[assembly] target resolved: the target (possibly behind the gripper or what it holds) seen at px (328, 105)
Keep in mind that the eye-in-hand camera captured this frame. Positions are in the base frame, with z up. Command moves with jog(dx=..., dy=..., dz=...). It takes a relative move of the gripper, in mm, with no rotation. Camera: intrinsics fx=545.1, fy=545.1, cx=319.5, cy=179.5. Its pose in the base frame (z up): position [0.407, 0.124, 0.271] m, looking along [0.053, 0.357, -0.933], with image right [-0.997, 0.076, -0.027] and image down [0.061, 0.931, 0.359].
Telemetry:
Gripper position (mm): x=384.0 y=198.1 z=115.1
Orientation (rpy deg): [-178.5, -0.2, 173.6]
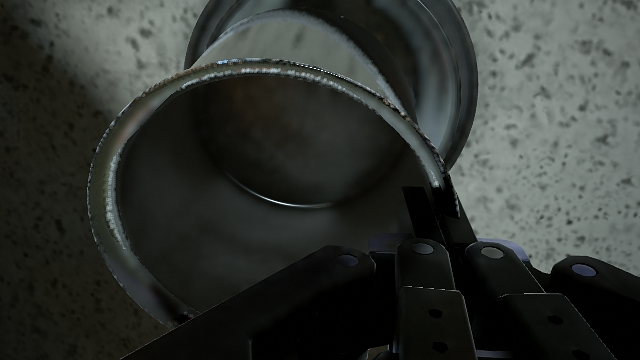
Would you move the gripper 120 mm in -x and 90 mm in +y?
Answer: jog(dx=-120.0, dy=90.0, dz=0.0)
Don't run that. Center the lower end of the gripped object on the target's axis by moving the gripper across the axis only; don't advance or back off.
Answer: jog(dx=-11.1, dy=-1.7, dz=0.0)
